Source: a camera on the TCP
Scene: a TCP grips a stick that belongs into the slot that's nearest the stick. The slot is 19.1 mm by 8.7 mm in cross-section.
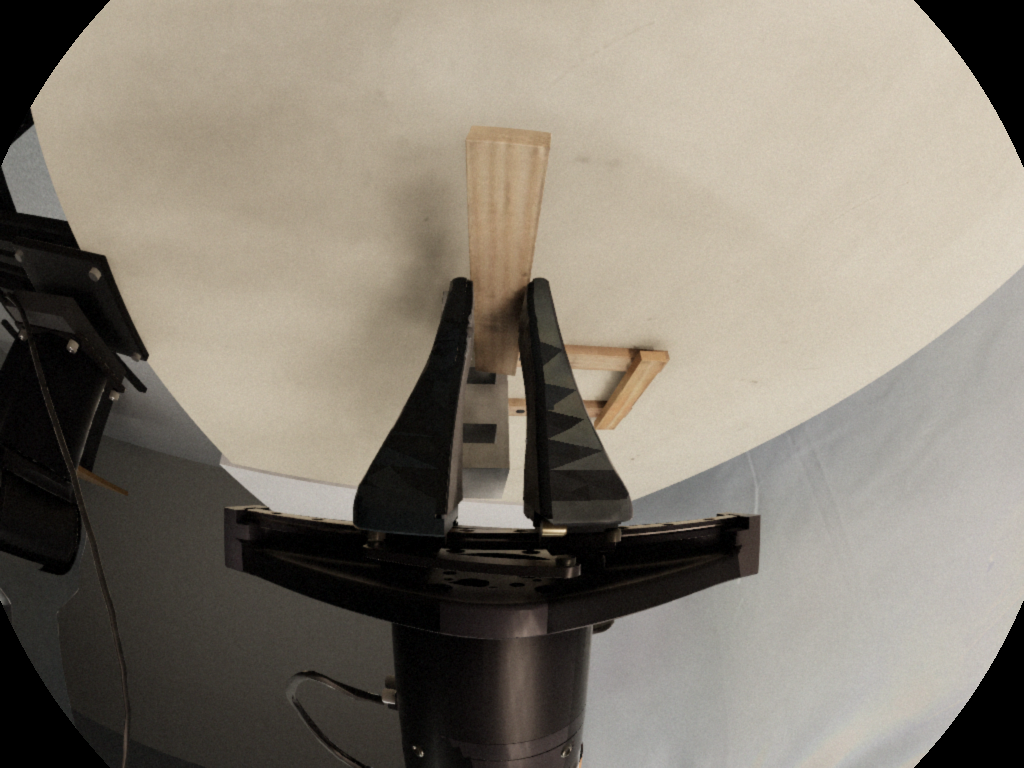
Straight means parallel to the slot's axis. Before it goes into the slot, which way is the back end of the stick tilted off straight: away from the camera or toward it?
The back end is tilted 6° toward the camera.
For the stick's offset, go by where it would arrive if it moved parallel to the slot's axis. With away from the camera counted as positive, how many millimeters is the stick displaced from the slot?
3.1 mm
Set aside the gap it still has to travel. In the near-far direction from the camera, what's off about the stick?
It's too far from the camera.
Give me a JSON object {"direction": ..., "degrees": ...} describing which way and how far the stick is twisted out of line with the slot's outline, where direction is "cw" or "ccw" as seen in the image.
{"direction": "cw", "degrees": 8}
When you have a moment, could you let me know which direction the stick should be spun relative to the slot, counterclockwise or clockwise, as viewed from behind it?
Counterclockwise
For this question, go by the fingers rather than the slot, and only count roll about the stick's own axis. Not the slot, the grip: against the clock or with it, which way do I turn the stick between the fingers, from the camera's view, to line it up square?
against
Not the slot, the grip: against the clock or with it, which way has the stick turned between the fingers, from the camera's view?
with
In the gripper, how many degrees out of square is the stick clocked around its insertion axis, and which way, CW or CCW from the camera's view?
6° CW
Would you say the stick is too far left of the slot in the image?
No
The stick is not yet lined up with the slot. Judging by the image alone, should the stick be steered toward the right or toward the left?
Toward the left
